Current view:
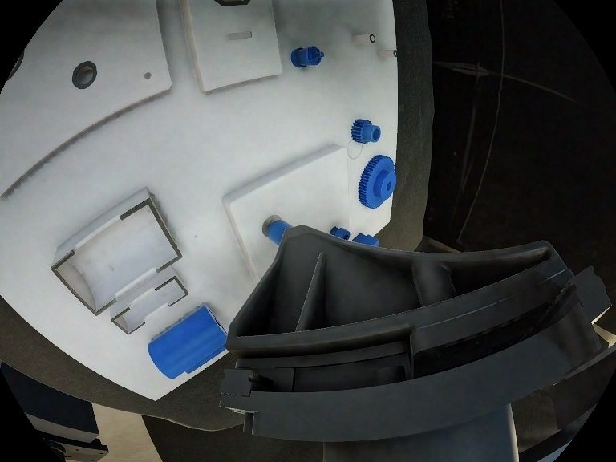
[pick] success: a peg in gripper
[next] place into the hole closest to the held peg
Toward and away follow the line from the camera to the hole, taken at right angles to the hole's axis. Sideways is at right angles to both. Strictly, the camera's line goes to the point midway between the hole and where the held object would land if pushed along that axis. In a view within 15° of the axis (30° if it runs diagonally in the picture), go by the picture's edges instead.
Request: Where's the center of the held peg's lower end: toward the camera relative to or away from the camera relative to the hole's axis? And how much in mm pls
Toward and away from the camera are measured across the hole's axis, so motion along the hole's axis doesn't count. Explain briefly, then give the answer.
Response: Leading end at (278, 231), hole at (272, 226)
Gap along the axis ≈ 10.6 mm
Pushed straight in, it lands at (269, 224)
Its miss has a component of 3.5 px toward the camera
Scale that way ≈ 1.05 px/mm
Offset = 3.5 / 1.05 = 3.3 mm
Answer: toward, 3.3 mm

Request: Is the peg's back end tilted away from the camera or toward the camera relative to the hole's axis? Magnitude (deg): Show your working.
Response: Leading end at (278, 231)
10 mm back along its center line: (285, 236)
If it were straight, that would be at (287, 237)
The difference has a component of 2.0 px toward the camera
At about 1.07 px/mm, that's 2.0 / 1.07 = 1.9 mm
Its back end leans asin(1.9 / 10) = 11° that way, so its leading end points away from the camera
Answer: toward, 11°

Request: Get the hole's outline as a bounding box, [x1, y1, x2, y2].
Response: [262, 214, 282, 237]

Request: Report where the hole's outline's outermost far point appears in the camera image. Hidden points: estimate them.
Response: (279, 231)

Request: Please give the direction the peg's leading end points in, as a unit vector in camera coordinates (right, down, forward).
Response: [-0.57, -0.33, 0.75]

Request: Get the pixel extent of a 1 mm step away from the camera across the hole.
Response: 1.0

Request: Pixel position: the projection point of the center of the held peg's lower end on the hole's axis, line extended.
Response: (281, 232)
